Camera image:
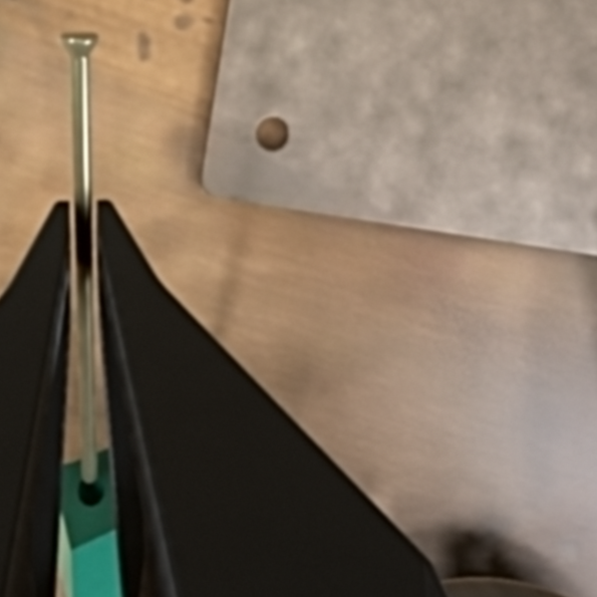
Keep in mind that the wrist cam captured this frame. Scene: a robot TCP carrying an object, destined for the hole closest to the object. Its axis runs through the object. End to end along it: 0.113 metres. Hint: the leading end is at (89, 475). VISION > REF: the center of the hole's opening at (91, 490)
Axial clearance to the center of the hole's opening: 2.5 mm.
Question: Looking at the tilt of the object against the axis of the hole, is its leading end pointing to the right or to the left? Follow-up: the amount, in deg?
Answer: 0 deg
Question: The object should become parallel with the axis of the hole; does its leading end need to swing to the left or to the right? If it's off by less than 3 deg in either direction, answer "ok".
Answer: ok
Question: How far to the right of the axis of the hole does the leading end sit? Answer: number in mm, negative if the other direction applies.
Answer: -0.4
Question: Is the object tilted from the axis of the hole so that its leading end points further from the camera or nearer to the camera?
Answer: nearer
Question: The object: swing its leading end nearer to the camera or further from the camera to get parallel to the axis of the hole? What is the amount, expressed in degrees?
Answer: further, 2 deg
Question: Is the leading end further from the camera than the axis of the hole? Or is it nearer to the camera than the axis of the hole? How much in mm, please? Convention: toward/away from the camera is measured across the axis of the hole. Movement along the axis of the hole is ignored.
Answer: further, 1.7 mm
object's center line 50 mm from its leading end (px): (85, 307)
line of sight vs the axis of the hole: 33 deg
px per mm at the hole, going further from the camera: 4.4
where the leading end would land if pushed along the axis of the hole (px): (89, 483)
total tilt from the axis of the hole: 3 deg
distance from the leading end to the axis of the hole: 1.7 mm
